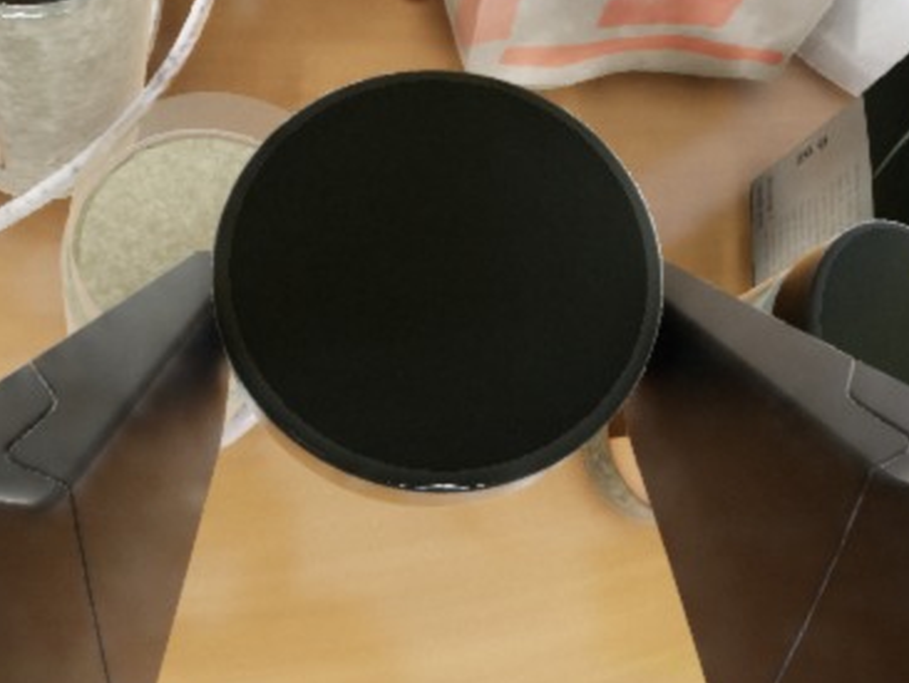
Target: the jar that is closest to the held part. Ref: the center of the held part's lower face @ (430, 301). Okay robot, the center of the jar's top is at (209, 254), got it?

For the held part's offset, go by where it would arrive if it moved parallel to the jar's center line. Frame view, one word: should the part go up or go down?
up

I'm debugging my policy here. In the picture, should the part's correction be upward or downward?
Upward

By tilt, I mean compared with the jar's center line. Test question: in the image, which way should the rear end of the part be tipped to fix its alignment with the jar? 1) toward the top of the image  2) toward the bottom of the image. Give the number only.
2

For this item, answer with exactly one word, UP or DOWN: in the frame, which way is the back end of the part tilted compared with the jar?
UP

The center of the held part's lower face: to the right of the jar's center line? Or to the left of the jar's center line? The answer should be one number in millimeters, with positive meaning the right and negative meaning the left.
20

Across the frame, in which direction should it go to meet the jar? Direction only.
left

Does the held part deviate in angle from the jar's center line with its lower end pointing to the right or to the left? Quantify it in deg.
13° right
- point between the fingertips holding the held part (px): (406, 298)
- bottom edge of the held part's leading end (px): (440, 508)
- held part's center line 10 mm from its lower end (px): (440, 268)
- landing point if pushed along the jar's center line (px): (345, 375)
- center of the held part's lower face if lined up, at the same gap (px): (248, 143)
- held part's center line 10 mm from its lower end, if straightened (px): (462, 273)
